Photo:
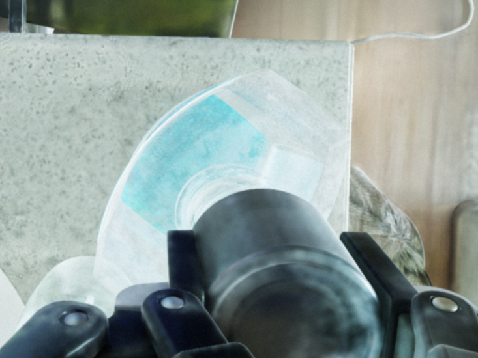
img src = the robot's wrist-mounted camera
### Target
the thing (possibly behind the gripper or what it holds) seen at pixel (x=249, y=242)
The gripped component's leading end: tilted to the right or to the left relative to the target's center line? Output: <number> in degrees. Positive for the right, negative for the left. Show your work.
Leading end at (260, 258)
30 mm back along its center line: (281, 309)
If it were straight, that would be at (284, 290)
The difference has a component of 2.0 px to the left
At about 4.27 px/mm, that's 2.0 / 4.27 = 0.5 mm
Its back end leans asin(0.5 / 30) = 1° that way, so its leading end points to the right
=> 1
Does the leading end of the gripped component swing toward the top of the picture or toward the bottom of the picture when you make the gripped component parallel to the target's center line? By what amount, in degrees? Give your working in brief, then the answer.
Leading end at (260, 258)
30 mm back along its center line: (281, 309)
If it were straight, that would be at (284, 290)
The difference has a component of 19.4 px toward the bottom of the picture
At about 4.21 px/mm, that's 19.4 / 4.21 = 4.6 mm
Its back end leans asin(4.6 / 30) = 9° that way, so its leading end points toward the top of the picture
=> down, 9°
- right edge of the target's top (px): (304, 242)
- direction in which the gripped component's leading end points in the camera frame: [0.00, -0.21, 0.98]
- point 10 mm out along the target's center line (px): (254, 250)
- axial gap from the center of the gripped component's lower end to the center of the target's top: 20.0 mm
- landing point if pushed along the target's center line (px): (249, 242)
